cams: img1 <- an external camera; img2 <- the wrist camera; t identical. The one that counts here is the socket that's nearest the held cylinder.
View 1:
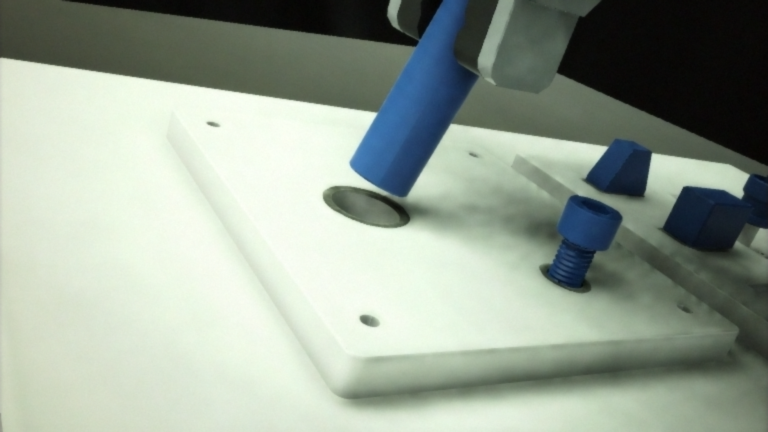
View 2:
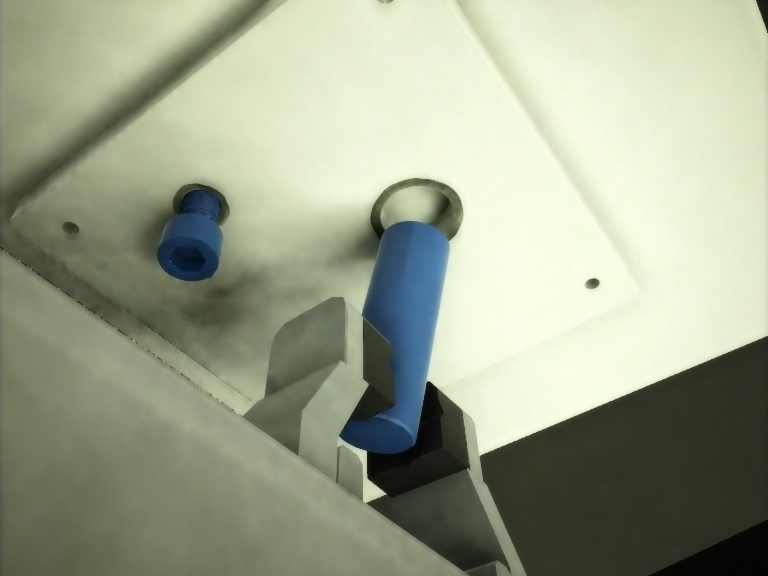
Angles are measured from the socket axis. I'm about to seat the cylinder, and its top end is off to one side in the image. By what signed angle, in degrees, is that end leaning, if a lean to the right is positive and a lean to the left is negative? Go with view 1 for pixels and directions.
12.3°

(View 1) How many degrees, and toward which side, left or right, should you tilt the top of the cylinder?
12.3 degrees, left

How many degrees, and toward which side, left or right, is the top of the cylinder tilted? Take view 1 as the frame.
12.3 degrees, right

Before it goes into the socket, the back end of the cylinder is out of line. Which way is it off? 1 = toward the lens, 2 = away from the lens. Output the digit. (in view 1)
2

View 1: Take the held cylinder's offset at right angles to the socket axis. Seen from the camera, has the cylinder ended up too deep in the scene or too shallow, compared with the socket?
Too deep

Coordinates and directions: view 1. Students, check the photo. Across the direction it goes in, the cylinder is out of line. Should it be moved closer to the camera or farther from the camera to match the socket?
Closer

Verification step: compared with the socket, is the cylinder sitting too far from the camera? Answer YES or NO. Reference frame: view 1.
YES
